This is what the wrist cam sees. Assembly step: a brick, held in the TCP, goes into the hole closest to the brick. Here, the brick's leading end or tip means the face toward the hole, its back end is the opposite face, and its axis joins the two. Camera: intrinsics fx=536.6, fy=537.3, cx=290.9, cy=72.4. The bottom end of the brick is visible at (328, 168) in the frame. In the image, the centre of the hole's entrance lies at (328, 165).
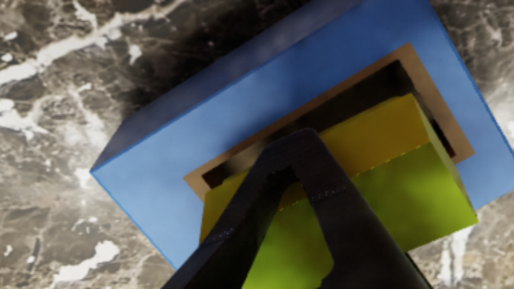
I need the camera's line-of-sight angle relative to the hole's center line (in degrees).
29.8°

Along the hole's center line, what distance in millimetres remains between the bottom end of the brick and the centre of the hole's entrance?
7 mm

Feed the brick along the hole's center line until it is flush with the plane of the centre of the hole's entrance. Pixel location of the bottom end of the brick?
(326, 156)

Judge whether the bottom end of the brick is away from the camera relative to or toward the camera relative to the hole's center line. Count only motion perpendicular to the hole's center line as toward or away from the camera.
Toward

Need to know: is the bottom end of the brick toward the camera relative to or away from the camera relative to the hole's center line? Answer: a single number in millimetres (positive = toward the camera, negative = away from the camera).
3

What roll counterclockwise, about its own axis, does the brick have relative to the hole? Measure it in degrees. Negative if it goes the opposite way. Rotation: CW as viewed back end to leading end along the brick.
-1.3

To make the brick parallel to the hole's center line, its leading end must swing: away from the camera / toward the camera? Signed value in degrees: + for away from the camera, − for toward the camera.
13.5

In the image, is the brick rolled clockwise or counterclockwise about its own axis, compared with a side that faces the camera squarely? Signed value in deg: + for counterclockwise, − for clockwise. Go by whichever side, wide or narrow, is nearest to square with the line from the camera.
23.1
